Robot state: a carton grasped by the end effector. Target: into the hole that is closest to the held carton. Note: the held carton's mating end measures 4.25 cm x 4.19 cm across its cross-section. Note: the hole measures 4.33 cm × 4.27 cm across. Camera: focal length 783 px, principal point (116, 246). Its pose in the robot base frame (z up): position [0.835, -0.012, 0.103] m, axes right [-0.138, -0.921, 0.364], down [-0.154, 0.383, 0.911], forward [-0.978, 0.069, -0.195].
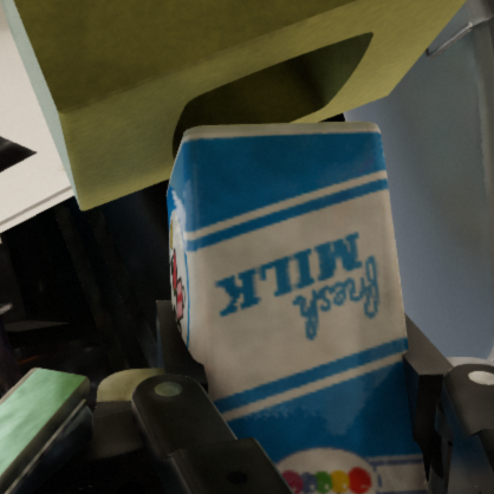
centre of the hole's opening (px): (264, 104)
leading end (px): (261, 157)
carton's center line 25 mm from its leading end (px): (272, 270)
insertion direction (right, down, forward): [-0.36, -0.91, 0.19]
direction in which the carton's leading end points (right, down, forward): [-0.04, -0.97, 0.25]
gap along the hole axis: 10.4 mm
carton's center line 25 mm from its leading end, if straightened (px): (309, 263)
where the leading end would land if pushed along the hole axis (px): (242, 114)

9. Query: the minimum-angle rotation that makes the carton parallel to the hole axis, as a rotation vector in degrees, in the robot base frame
[18, -5, 0]

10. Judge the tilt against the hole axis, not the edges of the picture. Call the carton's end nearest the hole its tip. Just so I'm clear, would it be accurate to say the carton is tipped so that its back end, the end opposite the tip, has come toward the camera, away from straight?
Yes

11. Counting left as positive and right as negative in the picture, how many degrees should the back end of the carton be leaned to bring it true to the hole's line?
-17.3°

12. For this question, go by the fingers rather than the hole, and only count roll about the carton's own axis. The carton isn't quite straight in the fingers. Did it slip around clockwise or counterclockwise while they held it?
It slipped around clockwise, 2.2 degrees.

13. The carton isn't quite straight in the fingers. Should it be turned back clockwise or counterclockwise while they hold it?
It should be turned back counterclockwise, 2.2 degrees.

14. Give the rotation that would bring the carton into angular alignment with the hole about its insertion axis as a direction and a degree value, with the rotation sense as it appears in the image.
anticlockwise 2.3 deg

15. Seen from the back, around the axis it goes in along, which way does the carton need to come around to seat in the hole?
Counterclockwise

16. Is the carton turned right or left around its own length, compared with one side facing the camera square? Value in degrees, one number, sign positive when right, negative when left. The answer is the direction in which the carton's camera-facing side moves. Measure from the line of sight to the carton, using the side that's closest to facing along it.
13.0

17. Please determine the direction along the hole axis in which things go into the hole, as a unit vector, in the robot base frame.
[0.00, 0.00, -1.00]

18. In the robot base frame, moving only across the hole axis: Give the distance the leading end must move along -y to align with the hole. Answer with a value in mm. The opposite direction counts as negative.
5.0

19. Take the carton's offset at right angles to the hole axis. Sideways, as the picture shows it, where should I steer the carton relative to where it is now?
Further right

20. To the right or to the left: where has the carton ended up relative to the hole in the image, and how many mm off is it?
To the left, 5.0 mm
